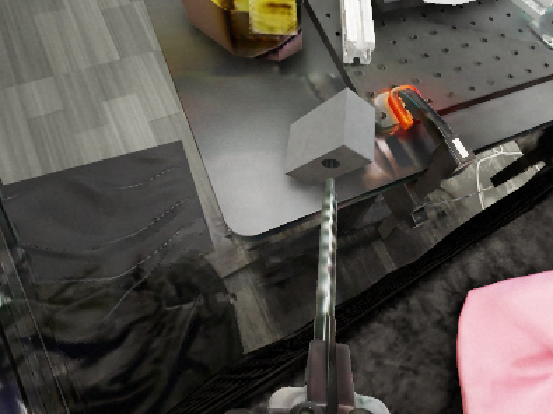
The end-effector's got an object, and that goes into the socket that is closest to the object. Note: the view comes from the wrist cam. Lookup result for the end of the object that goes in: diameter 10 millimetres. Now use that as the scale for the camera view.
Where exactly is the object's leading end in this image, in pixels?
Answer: (330, 180)
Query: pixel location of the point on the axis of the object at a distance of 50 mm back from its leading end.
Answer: (327, 243)
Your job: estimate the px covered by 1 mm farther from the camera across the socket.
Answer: 0.7
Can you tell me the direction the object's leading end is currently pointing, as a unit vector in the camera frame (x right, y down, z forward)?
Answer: [0.00, -0.82, 0.57]
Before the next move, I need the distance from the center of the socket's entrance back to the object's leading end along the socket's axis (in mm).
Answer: 15 mm
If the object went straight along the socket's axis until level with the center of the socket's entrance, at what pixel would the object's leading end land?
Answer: (331, 161)
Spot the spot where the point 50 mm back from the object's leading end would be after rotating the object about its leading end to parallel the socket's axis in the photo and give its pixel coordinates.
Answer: (325, 251)
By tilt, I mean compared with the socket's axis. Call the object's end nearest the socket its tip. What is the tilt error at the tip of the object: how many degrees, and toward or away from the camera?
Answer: 15° away from the camera
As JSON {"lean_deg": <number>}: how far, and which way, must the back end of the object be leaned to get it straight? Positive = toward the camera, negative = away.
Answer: {"lean_deg": -15}
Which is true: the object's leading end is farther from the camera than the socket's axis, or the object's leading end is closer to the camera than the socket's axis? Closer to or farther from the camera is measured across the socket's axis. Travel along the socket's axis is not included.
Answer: closer
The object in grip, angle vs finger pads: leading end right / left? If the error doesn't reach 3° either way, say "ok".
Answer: left
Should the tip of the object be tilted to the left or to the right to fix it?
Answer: The tip should be tilted to the right.
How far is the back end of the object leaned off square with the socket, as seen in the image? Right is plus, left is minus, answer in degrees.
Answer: 2°
